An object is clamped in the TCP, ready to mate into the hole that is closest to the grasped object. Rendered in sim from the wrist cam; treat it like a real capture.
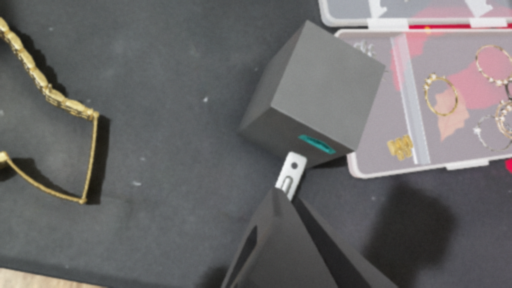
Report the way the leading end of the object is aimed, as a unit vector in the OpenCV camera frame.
[0.38, -0.91, 0.18]
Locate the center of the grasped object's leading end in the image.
(298, 154)
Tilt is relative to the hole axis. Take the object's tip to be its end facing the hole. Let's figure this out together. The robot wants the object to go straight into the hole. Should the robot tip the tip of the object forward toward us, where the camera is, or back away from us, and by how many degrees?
Back away from us, 8 degrees.
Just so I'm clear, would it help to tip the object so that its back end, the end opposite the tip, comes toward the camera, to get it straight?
Yes
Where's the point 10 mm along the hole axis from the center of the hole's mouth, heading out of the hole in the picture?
(308, 170)
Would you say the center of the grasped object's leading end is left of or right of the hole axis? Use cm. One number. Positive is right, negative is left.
-0.48
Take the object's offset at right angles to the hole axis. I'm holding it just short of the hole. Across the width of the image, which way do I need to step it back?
To the right.
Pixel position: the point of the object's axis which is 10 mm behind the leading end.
(287, 182)
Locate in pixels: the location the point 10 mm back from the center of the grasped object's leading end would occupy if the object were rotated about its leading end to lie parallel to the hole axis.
(288, 181)
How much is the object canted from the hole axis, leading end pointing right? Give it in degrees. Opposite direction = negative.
1
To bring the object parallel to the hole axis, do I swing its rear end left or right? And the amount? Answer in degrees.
Right, 1°
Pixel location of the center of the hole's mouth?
(318, 144)
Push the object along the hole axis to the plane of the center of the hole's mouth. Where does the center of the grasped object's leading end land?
(304, 138)
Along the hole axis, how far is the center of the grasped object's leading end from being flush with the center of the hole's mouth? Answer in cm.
0.60 cm
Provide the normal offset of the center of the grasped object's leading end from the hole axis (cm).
0.48 cm
